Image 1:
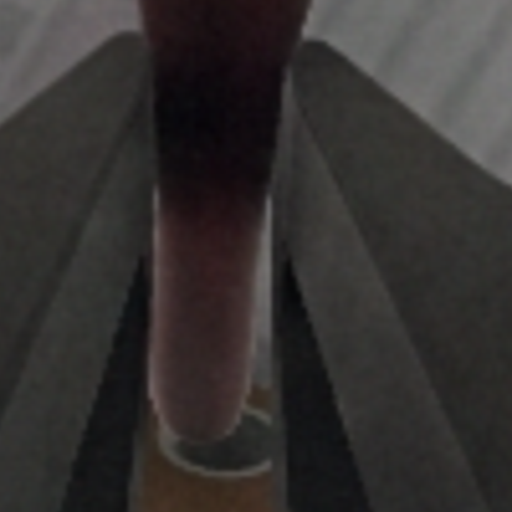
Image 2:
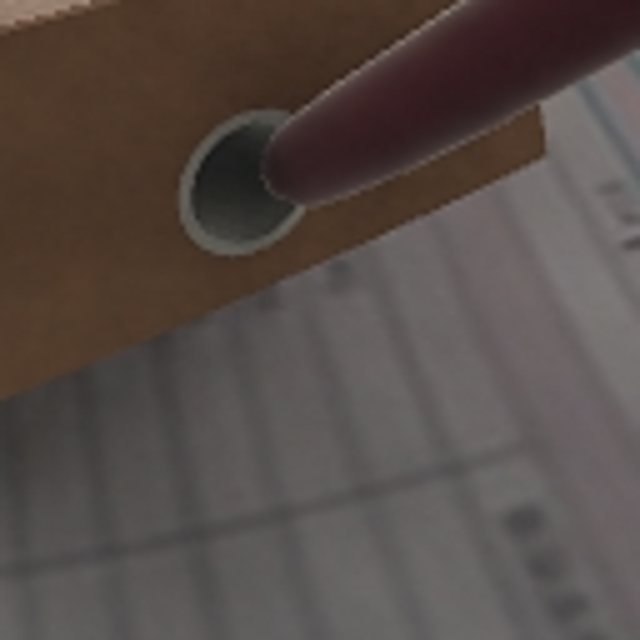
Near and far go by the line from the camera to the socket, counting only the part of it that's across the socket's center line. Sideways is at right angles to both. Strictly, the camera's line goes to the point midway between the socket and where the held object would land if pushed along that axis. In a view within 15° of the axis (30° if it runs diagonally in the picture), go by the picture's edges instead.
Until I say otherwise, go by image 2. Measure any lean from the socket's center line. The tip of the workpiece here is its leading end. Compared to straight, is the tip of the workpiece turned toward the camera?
No
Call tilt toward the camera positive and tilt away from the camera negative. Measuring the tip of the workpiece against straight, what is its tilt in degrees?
-19°
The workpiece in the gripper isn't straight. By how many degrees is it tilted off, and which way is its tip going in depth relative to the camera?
19°, tip away from the camera
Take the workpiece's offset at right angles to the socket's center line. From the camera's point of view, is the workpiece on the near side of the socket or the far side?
The far side.
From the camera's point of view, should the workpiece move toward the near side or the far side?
Toward the near side.
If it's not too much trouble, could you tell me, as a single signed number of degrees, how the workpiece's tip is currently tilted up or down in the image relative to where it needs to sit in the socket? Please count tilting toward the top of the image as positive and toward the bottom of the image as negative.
-19°
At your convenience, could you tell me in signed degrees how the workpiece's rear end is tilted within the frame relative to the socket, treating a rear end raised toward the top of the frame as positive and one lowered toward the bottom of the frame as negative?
+19°
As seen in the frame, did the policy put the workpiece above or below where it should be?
Above
